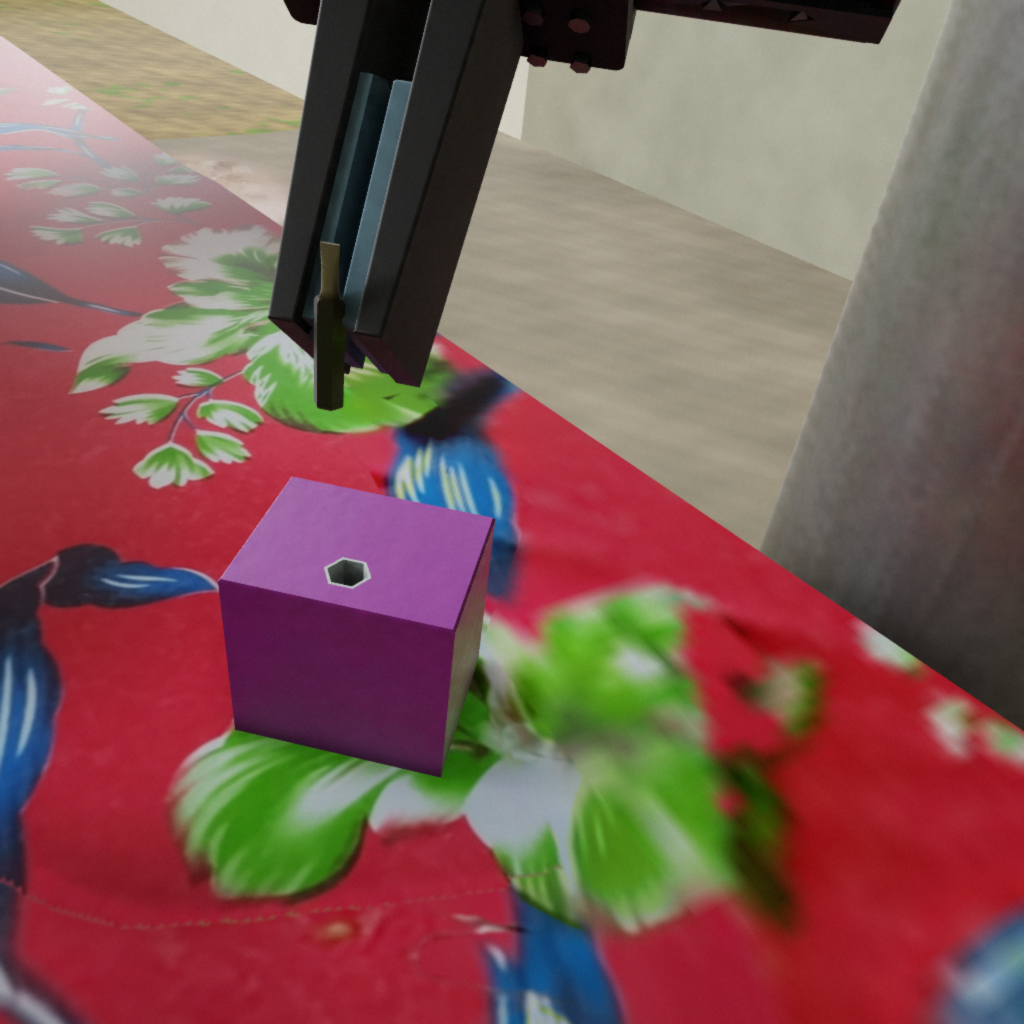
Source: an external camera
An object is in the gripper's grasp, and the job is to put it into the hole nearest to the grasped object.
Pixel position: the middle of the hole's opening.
[347, 572]
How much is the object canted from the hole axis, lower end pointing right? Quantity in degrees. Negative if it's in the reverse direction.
-1
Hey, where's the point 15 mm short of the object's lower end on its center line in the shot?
[329, 312]
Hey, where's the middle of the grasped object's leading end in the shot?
[328, 405]
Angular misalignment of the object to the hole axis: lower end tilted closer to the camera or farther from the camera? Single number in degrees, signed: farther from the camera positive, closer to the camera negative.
-5
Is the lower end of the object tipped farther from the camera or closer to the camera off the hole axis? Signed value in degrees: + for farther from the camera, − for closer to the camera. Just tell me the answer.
-5
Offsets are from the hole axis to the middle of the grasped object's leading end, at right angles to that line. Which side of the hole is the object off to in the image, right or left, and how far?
Left, 2.8 mm
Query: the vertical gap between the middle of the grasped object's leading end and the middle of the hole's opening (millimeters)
34.0
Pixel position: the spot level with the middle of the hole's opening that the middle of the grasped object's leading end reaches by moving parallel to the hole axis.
[331, 572]
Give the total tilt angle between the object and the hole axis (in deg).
5
